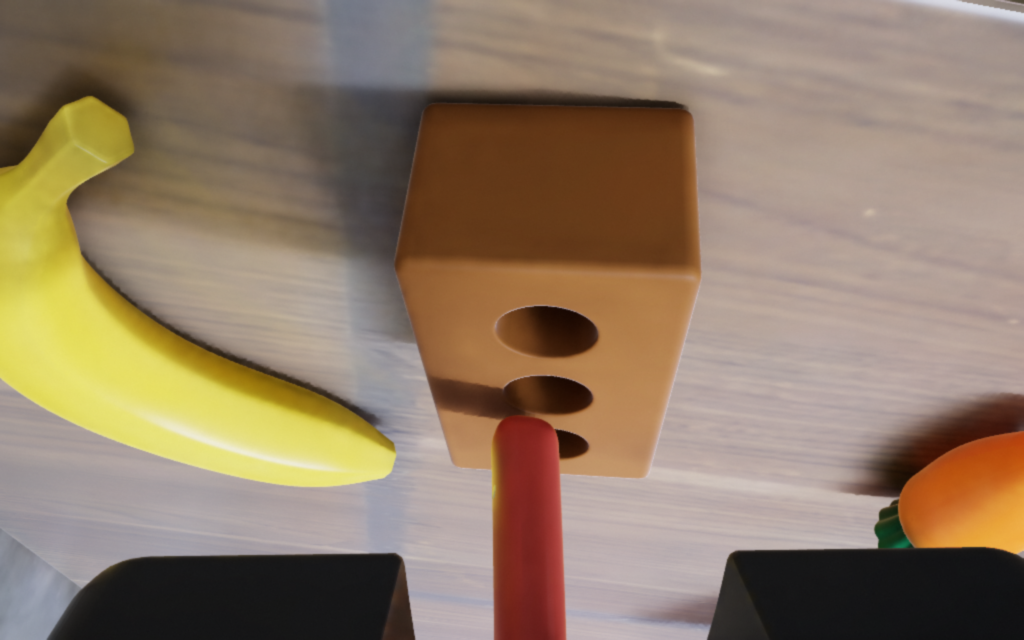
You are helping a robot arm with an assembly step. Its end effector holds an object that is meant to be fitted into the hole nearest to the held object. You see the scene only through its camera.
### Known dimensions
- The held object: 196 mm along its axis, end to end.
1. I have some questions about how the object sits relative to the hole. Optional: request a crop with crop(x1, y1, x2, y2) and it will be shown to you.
crop(410, 230, 820, 640)
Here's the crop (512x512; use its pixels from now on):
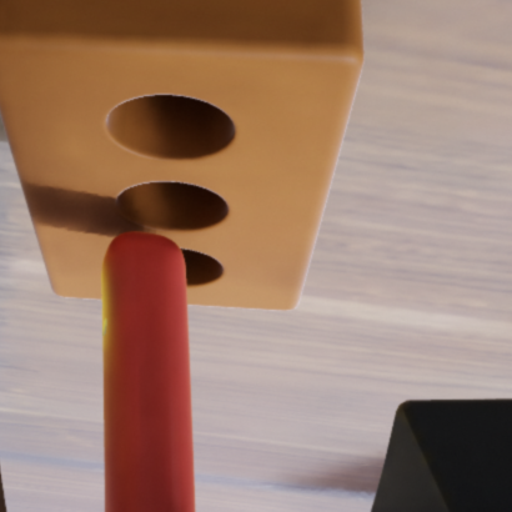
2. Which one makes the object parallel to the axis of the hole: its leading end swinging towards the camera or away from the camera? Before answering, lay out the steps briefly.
If it were straight, the object would be seen about 66° from end-on
It's seen about 56° from end-on
Its tail end leans 66 - 56 = 10° towards the camera, so its leading end points away from the camera
Final answer: towards
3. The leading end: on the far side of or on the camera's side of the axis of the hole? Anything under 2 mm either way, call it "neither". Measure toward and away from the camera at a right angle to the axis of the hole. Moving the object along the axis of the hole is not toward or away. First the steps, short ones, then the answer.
Leading end at (142, 242), hole at (171, 207)
Gap along the axis ≈ 4.2 mm
Pushed straight in, it lands at (144, 222)
Its miss has a component of 16.5 px away from the camera
Scale that way ≈ 2.4 px/mm
Offset = 16.5 / 2.4 = 6.9 mm
Final answer: far side
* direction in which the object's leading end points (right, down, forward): [0.06, -0.75, 0.66]
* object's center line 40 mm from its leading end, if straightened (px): (124, 468)
